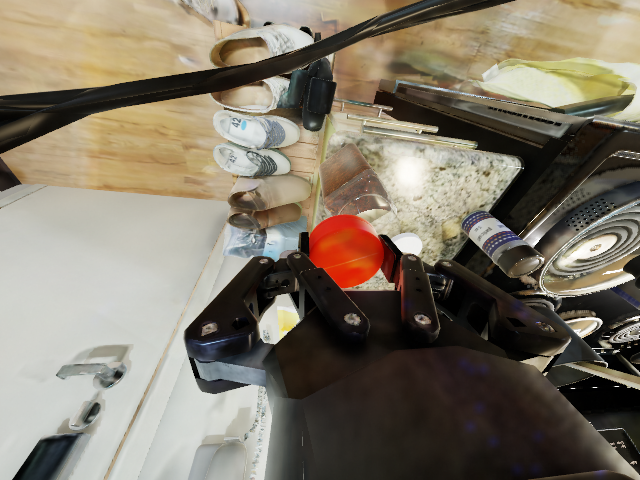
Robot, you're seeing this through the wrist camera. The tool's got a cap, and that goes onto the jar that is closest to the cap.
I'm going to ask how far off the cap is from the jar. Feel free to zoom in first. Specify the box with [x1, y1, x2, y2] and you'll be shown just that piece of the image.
[230, 130, 460, 360]
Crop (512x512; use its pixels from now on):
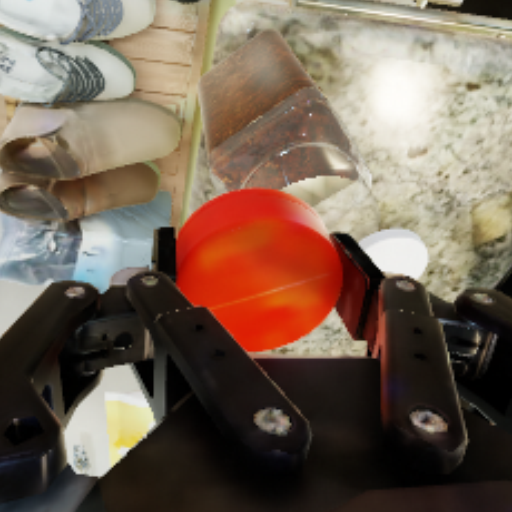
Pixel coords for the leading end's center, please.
(250, 255)
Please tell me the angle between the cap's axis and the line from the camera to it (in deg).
35°
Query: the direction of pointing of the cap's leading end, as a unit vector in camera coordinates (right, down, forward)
[-0.05, -0.54, 0.84]
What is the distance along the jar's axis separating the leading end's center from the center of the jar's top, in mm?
8.8 mm
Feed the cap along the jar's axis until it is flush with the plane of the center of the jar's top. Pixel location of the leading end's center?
(246, 240)
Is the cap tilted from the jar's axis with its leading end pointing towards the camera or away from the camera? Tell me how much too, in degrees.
Away, 7°
